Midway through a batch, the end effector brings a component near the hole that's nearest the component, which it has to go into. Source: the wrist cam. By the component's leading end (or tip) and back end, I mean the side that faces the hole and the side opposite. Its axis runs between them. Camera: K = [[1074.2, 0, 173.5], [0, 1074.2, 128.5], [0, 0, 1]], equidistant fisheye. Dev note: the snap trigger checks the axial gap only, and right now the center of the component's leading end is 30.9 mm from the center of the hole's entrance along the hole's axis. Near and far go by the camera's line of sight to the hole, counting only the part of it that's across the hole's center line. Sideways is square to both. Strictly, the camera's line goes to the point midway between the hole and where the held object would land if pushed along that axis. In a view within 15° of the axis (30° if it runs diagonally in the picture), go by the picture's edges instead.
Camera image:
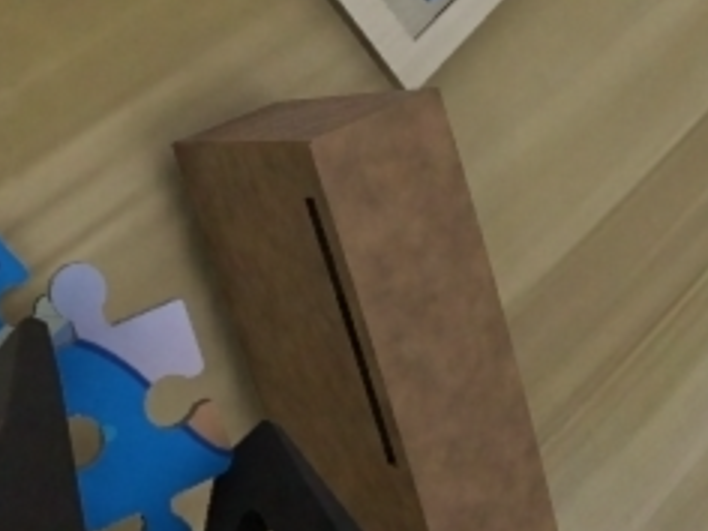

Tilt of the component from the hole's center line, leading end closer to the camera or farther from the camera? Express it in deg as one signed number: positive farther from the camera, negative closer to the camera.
1
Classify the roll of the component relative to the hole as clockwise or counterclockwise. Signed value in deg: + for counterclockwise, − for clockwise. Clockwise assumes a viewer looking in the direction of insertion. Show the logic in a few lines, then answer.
Across its leading end, its midline runs from (179, 297) to (234, 464)
Matched to the hole, that would run from (178, 297) to (235, 464)
So it's rolled about 0°
So: 0
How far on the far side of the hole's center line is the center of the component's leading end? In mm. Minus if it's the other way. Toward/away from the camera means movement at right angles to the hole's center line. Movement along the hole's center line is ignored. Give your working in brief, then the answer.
Leading end at (207, 383), hole at (353, 338)
Gap along the axis ≈ 30.9 mm
Pushed straight in, it lands at (365, 306)
Its miss has a component of 24.6 px closer to the camera
Scale that way ≈ 2.41 px/mm
Offset = 24.6 / 2.41 = 10.2 mm
So: -10.2
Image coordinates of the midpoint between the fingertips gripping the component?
(137, 396)
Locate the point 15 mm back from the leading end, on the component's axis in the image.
(123, 420)
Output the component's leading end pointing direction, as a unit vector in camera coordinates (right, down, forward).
[0.88, -0.32, 0.35]
